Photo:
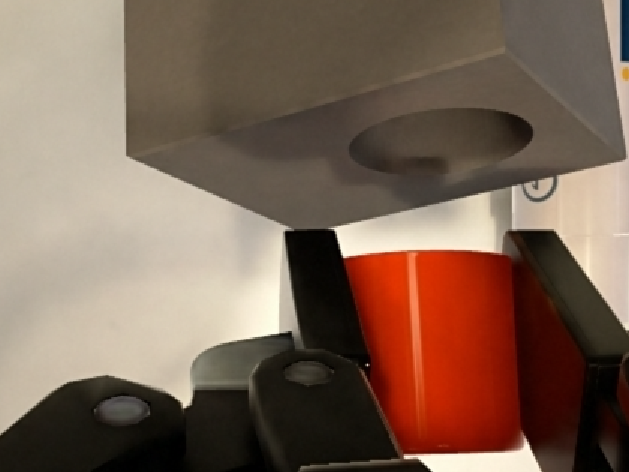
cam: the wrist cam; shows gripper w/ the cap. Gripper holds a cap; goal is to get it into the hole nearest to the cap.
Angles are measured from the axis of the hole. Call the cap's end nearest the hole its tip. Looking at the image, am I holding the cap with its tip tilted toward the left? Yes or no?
No
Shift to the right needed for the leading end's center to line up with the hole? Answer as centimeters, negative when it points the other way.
0.53
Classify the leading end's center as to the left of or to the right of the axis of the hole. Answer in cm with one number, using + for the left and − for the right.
0.53
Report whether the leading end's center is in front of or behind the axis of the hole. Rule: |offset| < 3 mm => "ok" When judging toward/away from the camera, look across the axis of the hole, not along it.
In front
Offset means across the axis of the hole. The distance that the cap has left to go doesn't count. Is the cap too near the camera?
Yes
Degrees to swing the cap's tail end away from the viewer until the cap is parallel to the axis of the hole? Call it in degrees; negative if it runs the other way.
-7
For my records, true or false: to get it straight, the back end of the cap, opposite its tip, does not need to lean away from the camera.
True
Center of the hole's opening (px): (440, 143)
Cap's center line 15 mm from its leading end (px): (420, 375)
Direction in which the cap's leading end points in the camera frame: [-0.03, -0.98, 0.21]
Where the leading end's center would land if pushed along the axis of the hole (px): (400, 113)
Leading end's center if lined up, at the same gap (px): (455, 286)
